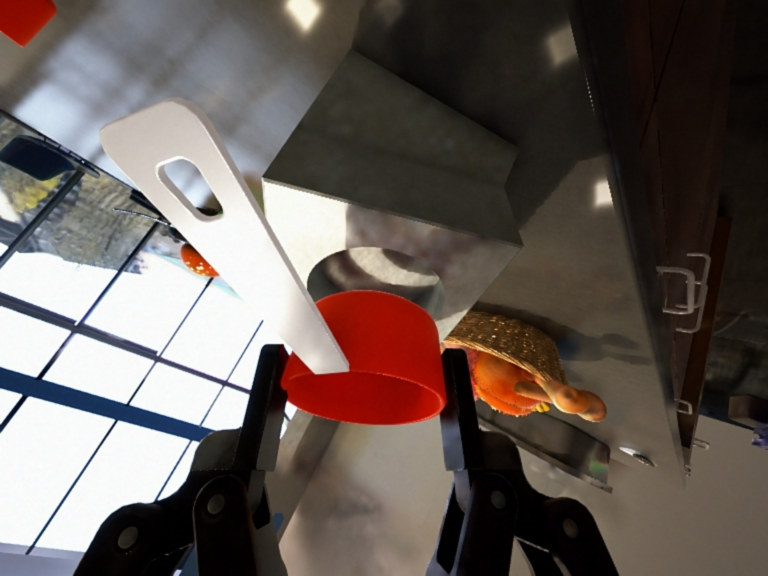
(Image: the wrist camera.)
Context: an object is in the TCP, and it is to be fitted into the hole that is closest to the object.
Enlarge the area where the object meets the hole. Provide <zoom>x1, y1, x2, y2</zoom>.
<zoom>230, 240, 490, 500</zoom>
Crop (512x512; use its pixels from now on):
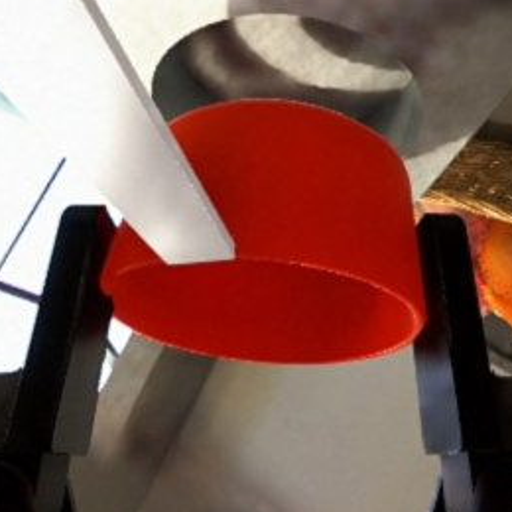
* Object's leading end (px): (277, 170)
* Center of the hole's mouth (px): (286, 115)
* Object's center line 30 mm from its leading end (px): (263, 303)
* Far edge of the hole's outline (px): (277, 184)
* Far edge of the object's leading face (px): (271, 225)
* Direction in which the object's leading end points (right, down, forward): [0.07, -0.77, 0.63]
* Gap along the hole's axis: 11.6 mm
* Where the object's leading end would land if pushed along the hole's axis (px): (283, 129)
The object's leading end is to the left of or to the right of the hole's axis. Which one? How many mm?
Left, 0.3 mm
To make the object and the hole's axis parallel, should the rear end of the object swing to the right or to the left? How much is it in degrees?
Left, 1°
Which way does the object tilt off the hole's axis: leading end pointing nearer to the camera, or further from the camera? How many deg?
Nearer, 1°
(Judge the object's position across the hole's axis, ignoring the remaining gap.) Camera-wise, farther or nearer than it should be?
Farther
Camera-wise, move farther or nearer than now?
Nearer
